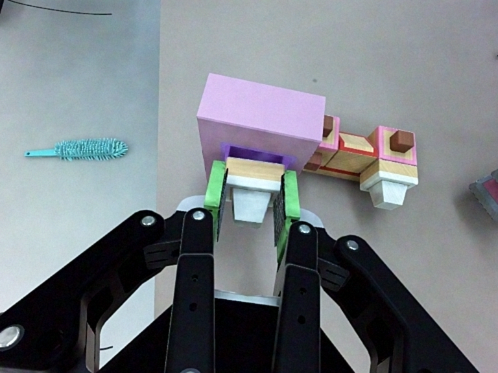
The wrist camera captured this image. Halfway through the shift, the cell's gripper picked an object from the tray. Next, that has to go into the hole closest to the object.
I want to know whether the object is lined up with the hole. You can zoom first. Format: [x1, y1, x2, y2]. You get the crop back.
[170, 100, 330, 260]
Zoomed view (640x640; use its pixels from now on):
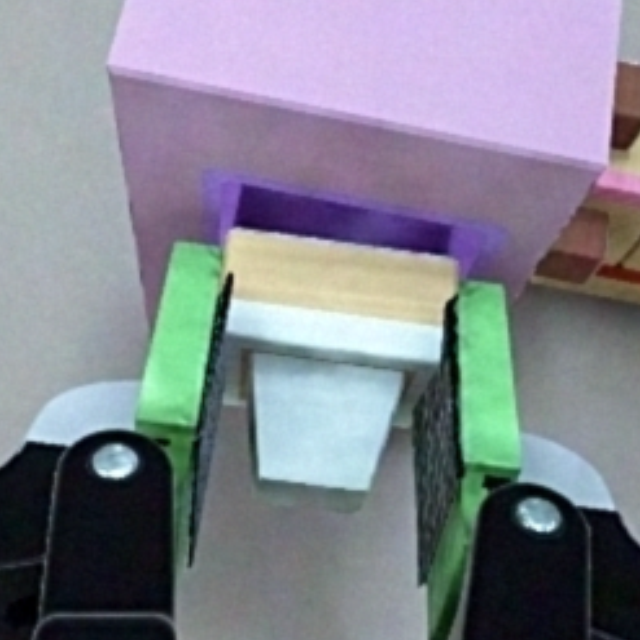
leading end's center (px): (333, 285)
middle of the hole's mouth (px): (340, 264)
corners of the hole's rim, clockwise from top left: (220, 179), (490, 233), (435, 331), (219, 289)
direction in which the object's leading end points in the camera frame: [0.11, -0.93, 0.35]
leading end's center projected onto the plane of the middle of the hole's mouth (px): (339, 254)
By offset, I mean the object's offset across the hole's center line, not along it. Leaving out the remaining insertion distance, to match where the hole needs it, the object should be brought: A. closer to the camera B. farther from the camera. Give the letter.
B
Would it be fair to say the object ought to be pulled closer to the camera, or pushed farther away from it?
pushed
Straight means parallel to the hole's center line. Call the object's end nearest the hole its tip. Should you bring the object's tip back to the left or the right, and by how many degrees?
The right, 4°
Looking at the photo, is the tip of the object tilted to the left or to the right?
To the left.
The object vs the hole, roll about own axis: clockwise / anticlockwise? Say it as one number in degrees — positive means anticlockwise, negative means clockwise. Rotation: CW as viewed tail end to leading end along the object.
0
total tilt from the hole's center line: 4°
